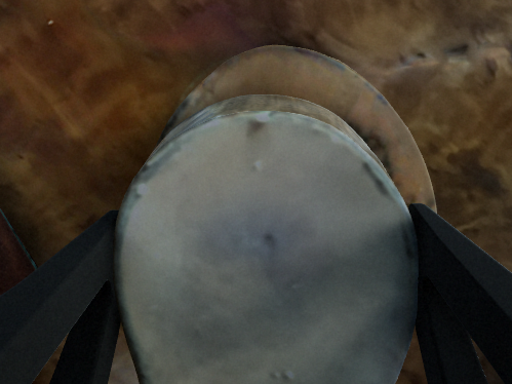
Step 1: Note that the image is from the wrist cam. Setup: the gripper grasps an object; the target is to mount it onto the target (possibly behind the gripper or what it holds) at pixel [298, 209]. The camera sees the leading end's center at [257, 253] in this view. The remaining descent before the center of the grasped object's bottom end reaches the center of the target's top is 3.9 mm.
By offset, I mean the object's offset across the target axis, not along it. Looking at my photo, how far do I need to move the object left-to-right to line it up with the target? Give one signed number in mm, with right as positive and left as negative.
+13 mm
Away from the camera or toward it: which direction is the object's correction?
Toward the camera.
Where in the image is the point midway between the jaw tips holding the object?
[264, 228]
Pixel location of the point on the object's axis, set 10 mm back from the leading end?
[255, 270]
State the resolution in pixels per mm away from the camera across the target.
4.0
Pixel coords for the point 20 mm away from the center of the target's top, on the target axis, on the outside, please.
[312, 233]
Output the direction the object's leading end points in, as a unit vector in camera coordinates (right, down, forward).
[0.03, -0.04, 1.00]
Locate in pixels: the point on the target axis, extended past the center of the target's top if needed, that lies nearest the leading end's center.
[301, 213]
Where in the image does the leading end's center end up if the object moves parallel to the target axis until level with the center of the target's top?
[256, 248]
